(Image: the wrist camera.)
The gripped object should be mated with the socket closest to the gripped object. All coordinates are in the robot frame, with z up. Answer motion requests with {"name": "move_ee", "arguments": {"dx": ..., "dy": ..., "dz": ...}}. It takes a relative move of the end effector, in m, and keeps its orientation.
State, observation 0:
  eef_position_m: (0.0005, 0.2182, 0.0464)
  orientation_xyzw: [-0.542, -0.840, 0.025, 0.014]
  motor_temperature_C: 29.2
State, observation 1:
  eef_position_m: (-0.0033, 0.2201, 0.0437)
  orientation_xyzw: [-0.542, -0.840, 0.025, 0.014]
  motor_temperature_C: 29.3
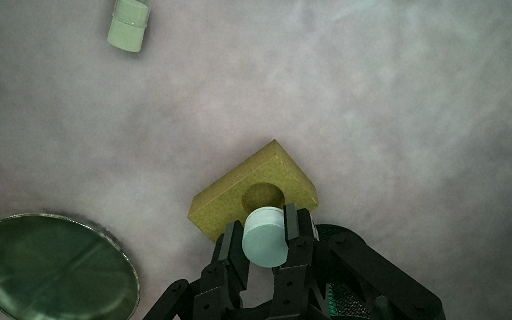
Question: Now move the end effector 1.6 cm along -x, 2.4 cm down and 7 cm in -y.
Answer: {"name": "move_ee", "arguments": {"dx": -0.0160, "dy": -0.0700, "dz": -0.0240}}
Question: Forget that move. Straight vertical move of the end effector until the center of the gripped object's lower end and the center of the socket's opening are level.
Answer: {"name": "move_ee", "arguments": {"dx": 0.0000, "dy": 0.0000, "dz": -0.0353}}
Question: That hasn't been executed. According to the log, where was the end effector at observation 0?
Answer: (0.0005, 0.2182, 0.0464)
